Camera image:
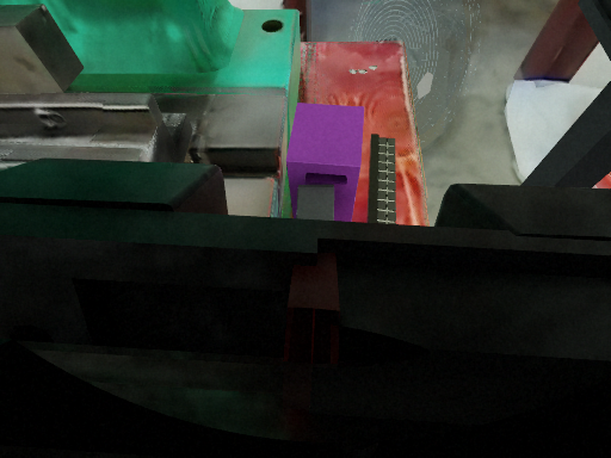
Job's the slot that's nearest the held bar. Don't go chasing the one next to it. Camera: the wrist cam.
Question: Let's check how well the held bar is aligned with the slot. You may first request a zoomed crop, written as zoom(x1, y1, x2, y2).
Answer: zoom(260, 140, 380, 260)
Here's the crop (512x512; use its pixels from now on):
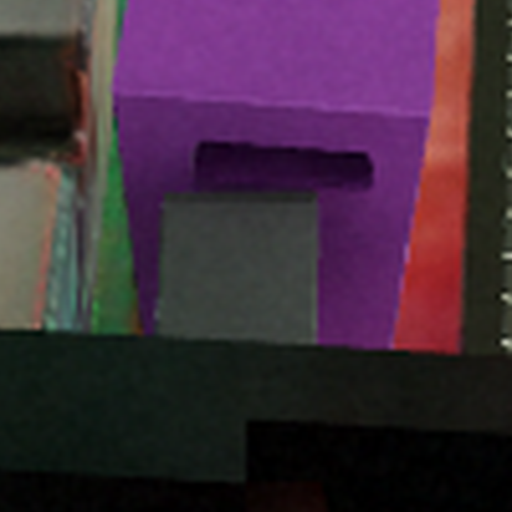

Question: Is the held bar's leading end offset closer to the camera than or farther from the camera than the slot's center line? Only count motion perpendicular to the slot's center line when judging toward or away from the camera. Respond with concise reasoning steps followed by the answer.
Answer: Leading end at [240, 193], slot at [281, 166]
Gap along the axis ≈ 1.2 mm
Pushed straight in, it lands at [241, 185]
Its miss has a component of 23.6 px farther from the camera
Scale that way ≈ 5.56 px/mm
Offset = 23.6 / 5.56 = 4.2 mm
Answer: Farther

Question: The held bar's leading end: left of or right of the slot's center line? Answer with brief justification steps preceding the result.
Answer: Leading end at [240, 193], slot at [281, 166]
Gap along the axis ≈ 1.2 mm
Pushed straight in, it lands at [241, 185]
Its miss has a component of 36.7 px left
Scale that way ≈ 9.25 px/mm
Offset = 36.7 / 9.25 = 4.0 mm
Answer: Left

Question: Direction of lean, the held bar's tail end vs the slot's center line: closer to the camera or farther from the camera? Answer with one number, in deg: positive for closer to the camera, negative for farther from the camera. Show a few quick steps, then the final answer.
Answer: If it were straight, the held bar would be seen about 54° from end-on
It's seen about 68° from end-on
Its tail end leans 68 - 54 = 14° farther from the camera, so its leading end points closer to the camera
Answer: -14

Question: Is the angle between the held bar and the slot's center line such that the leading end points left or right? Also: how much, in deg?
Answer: Left, 5°

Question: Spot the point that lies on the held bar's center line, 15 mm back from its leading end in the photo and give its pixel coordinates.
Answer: [236, 323]

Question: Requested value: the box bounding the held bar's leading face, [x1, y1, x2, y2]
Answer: [163, 186, 319, 200]

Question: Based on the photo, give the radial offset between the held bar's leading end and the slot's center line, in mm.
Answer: 5.8 mm
